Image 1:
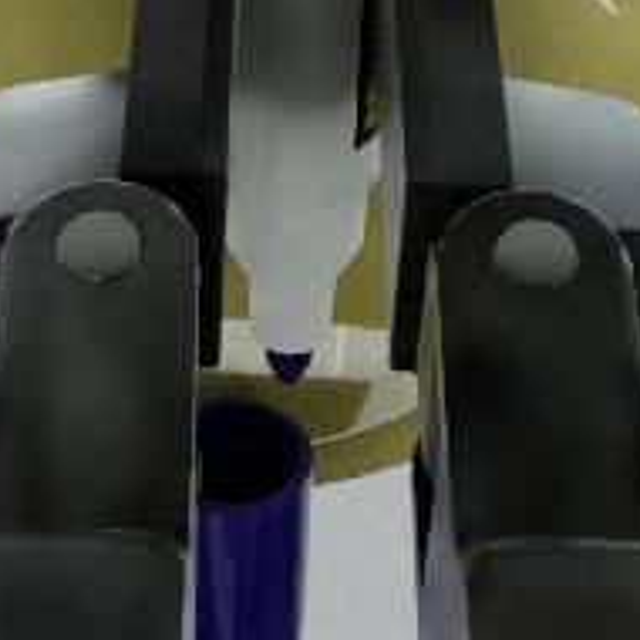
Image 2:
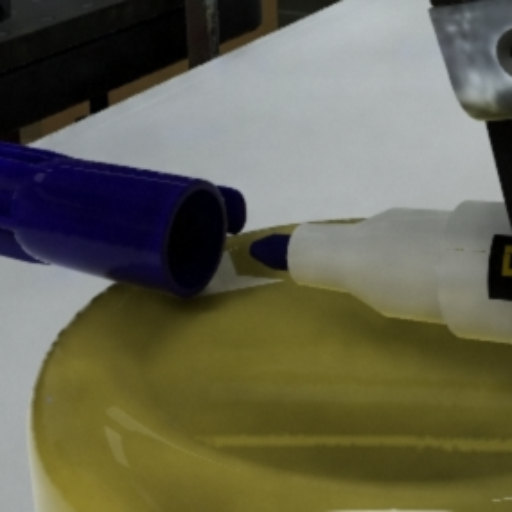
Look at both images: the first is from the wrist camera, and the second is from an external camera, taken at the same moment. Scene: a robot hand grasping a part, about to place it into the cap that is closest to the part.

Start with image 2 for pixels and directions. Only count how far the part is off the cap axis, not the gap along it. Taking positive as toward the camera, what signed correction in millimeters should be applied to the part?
-6 mm

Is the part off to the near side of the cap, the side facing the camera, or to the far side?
near

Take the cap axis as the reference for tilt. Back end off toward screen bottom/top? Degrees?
Toward screen top, 6°

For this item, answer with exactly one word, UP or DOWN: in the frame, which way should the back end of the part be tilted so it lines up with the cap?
DOWN

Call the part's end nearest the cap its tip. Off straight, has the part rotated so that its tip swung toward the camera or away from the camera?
Away from the camera
